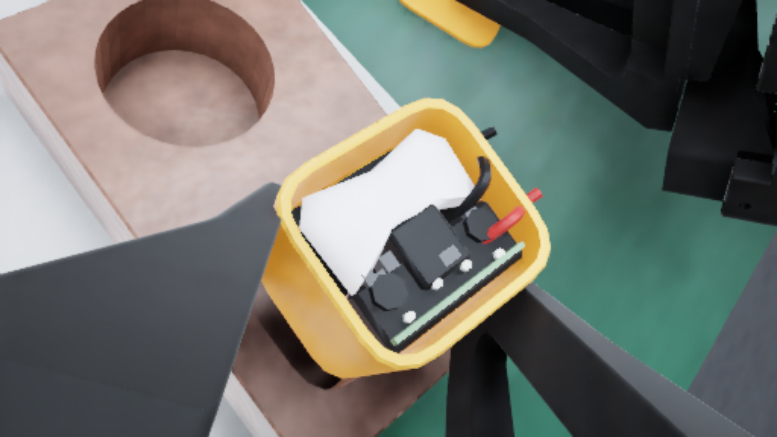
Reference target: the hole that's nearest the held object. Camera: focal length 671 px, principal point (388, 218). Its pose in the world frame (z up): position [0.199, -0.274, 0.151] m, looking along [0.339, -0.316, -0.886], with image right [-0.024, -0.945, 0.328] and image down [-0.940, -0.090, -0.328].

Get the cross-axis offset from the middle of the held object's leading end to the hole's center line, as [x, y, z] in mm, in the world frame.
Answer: [3.0, 0.2, 0.0]
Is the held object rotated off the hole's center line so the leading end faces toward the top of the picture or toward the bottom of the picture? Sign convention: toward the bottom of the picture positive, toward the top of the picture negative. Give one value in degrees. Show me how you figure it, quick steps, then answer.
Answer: Leading end at (357, 276)
30 mm back along its center line: (412, 230)
If it were straight, that would be at (417, 224)
The difference has a component of 7.3 px toward the bottom of the picture
At about 6.54 px/mm, that's 7.3 / 6.54 = 1.1 mm
Its rear end leans asin(1.1 / 30) = 2° that way, so its leading end points toward the top of the picture
Final answer: -2
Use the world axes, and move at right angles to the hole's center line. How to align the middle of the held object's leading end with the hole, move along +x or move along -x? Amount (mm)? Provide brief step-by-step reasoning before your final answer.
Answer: Move right ≈ -0.3 mm, along [-0.03, -1.00, 0.00]
Move toward the bottom of the picture ≈ -3.0 mm, along [-1.00, 0.03, 0.00]
x: -0.3 × -0.03 + -3.0 × -1.0 = 3.0 mm
Final answer: 3.0 mm +x
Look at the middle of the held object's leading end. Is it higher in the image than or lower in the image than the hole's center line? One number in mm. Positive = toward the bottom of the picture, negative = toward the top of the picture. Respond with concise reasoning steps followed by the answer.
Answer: Leading end at (357, 276), hole at (342, 273)
Gap along the axis ≈ 9.6 mm
Pushed straight in, it lands at (343, 288)
Its miss has a component of 14.5 px toward the bottom of the picture
Scale that way ≈ 4.91 px/mm
Offset = 14.5 / 4.91 = 3.0 mm
Final answer: 3.0
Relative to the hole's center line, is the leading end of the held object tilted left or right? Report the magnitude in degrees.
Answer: 1° right
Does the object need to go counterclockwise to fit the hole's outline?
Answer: Yes
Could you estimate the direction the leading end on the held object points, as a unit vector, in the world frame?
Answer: [0.04, -0.02, -1.00]
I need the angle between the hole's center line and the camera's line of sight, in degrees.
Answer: 22
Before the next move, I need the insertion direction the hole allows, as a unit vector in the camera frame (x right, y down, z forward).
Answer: [-0.33, 0.33, 0.89]
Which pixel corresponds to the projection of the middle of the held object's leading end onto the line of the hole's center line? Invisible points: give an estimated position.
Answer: (356, 260)
